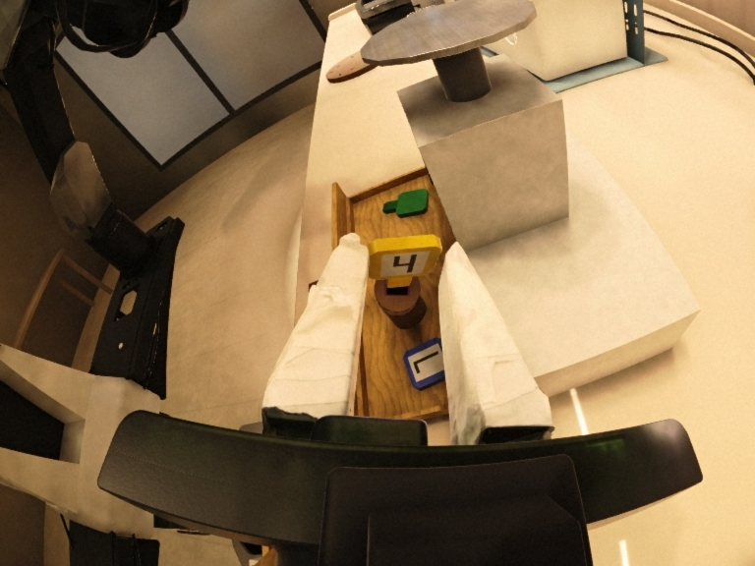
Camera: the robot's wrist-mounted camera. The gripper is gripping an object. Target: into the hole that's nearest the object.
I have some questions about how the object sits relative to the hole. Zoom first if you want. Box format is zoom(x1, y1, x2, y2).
zoom(350, 220, 450, 320)
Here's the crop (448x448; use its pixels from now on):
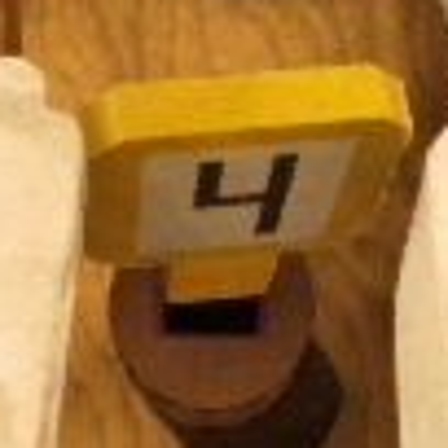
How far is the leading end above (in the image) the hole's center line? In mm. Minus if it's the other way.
-2.1
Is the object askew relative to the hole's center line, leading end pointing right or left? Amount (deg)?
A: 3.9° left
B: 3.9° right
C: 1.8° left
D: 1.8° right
A
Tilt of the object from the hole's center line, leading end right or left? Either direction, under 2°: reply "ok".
Left
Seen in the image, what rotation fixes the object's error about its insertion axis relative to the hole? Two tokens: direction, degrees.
clockwise 9.1
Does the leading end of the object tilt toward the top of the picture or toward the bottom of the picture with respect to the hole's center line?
Down
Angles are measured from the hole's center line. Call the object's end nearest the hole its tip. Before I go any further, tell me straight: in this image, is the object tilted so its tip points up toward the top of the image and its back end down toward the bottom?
No
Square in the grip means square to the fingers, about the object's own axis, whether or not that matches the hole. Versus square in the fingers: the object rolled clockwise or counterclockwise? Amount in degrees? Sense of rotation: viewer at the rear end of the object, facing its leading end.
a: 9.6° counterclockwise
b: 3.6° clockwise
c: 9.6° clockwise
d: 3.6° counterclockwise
a
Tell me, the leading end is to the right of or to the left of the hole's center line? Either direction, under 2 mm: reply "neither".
neither
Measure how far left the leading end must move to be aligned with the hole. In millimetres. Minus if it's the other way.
-0.4
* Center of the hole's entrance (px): (211, 306)
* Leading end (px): (211, 285)
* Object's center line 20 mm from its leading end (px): (229, 202)
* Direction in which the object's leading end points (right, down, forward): [-0.03, 0.37, 0.93]
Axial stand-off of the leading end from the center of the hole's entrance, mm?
Can't tell exactly from nearly end-on: about 15 to 34 mm. A look from the side would settle it.
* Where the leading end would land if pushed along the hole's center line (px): (208, 324)
